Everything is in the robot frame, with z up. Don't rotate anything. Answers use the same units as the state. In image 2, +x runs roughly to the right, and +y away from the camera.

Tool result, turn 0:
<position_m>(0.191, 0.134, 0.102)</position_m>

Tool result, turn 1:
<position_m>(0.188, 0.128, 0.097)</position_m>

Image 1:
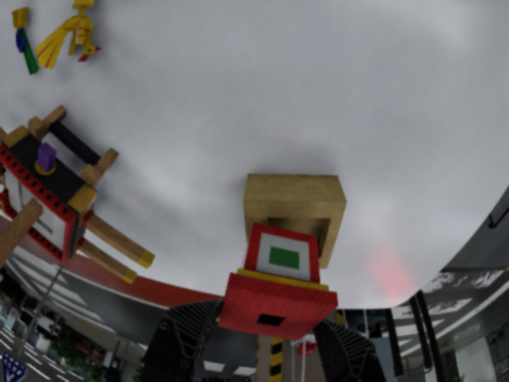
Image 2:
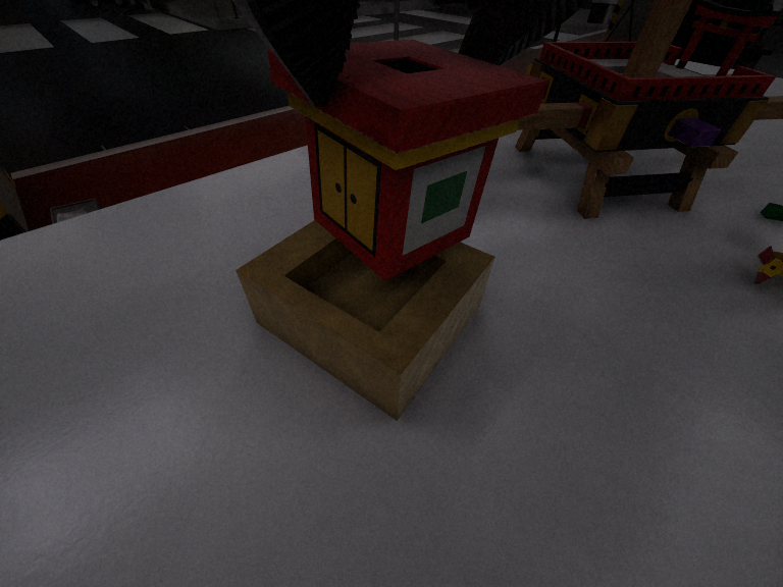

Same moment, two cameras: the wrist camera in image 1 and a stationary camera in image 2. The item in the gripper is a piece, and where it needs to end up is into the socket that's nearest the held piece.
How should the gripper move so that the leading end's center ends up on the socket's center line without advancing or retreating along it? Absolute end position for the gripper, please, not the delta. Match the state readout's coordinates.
(0.177, 0.114, 0.097)

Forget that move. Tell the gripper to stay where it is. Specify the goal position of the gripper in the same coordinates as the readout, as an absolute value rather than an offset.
(0.188, 0.128, 0.097)
